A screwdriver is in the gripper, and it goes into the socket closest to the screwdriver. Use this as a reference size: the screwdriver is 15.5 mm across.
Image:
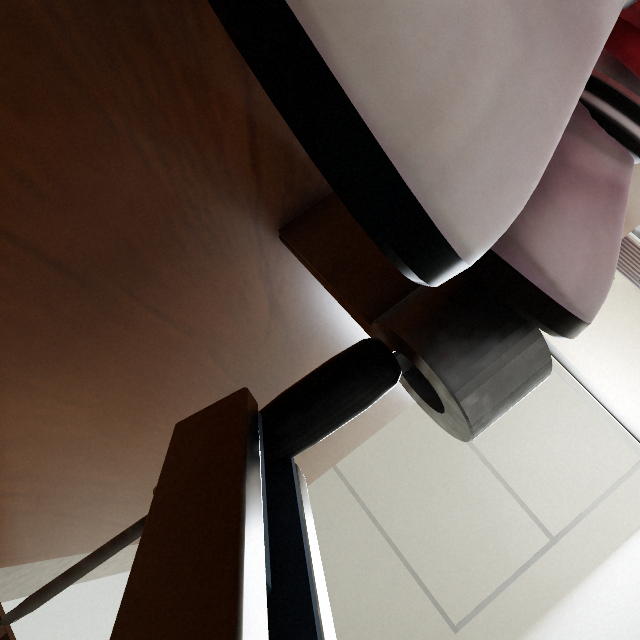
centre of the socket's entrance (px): (417, 382)
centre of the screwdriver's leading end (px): (391, 353)
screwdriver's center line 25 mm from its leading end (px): (311, 409)
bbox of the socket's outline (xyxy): [392, 351, 444, 413]
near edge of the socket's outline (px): (426, 377)
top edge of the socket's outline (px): (392, 351)
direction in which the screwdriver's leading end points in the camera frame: [0.82, -0.54, 0.16]
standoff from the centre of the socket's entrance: 1.2 mm
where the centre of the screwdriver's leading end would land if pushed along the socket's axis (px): (395, 350)
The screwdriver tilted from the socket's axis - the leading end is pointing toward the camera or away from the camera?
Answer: away
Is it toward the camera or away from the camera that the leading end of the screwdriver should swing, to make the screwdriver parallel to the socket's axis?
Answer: toward
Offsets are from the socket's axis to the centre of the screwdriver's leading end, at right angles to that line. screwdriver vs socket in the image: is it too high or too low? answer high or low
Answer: high
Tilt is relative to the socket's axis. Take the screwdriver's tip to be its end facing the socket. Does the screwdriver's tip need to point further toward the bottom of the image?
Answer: No
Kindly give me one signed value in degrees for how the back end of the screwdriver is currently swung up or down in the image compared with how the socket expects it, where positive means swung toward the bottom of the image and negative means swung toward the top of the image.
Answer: -3°
